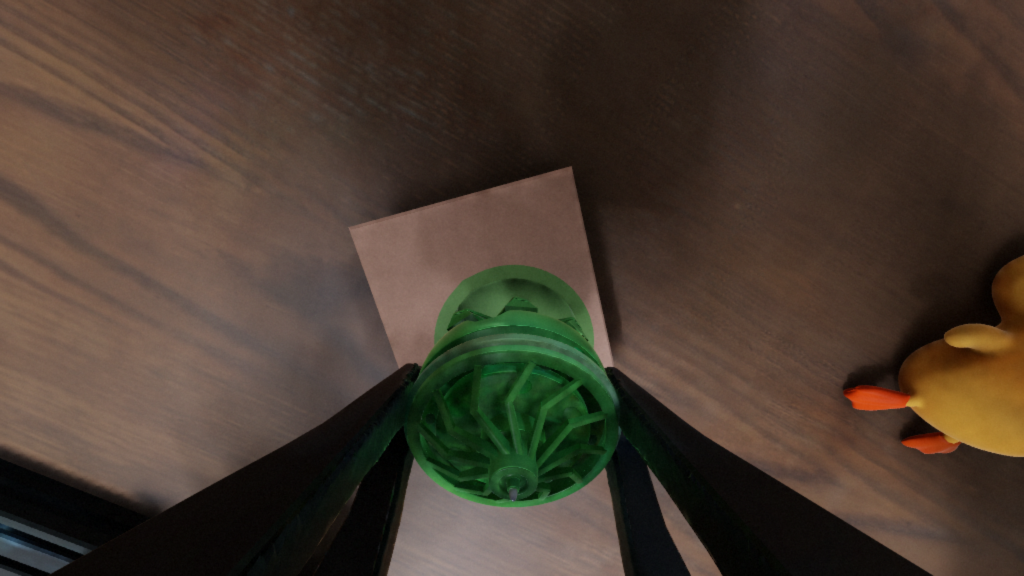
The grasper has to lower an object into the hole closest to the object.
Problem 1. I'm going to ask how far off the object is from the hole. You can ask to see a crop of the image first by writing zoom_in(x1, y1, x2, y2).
zoom_in(300, 206, 670, 576)
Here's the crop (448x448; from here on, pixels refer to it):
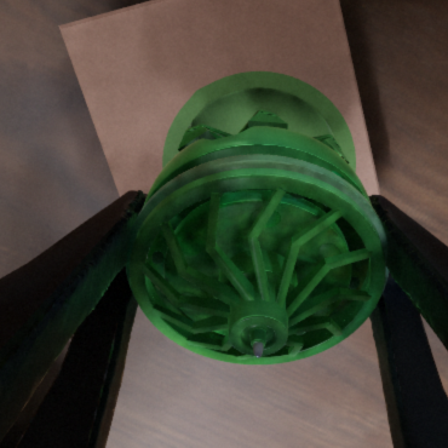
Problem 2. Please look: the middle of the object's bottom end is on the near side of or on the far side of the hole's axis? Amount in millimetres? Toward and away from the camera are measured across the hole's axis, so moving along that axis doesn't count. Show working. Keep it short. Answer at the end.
Leading end at [256, 201], hole at [258, 166]
Gap along the axis ≈ 33.0 mm
Pushed straight in, it lands at [257, 154]
Its miss has a component of 11.7 px to the near side
Scale that way ≈ 2.94 px/mm
Offset = 11.7 / 2.94 = 4.0 mm
Answer: Near side, 4.0 mm
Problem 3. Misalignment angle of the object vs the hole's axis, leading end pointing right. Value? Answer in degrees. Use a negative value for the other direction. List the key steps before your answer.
Leading end at [256, 201]
30 mm back along its center line: [257, 308]
If it were straight, that would be at [255, 281]
The difference has a component of 1.9 px right
At about 5.74 px/mm, that's 1.9 / 5.74 = 0.3 mm
Its back end leans asin(0.3 / 30) = 1° that way, so its leading end points left
Answer: -1
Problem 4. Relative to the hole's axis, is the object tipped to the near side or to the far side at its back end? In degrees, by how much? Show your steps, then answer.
If it were straight, the object would be seen about 26° from end-on
It's seen about 38° from end-on
Its back end leans 38 - 26 = 12° to the far side, so its leading end points to the near side
Answer: Far side, 12°
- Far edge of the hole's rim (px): [257, 240]
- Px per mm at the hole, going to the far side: 2.9
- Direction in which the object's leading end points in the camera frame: [0.00, -0.41, 0.91]
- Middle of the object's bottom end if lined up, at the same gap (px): [258, 216]
